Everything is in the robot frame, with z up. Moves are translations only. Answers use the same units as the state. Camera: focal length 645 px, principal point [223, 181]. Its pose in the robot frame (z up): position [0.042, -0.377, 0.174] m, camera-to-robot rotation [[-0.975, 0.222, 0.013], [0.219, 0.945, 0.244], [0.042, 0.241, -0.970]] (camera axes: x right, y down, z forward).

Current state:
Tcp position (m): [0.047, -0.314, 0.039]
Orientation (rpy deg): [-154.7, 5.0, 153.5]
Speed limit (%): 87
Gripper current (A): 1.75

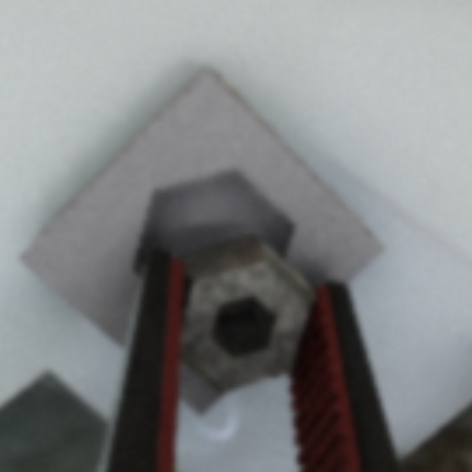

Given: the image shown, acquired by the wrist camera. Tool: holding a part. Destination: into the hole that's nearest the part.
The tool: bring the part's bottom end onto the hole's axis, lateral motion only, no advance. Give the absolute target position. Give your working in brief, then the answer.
Now at [0.047, -0.314, 0.039]
Move by [0.002, -0.013, 0.000]
x: 0.047 + 0.002 = 0.049
y: -0.314 - 0.013 = -0.327
z: 0.039 + 0.000 = 0.039
Final answer: [0.049, -0.327, 0.039]
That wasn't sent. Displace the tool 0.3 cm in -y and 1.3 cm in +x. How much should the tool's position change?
[0.013, -0.003, 0.000]
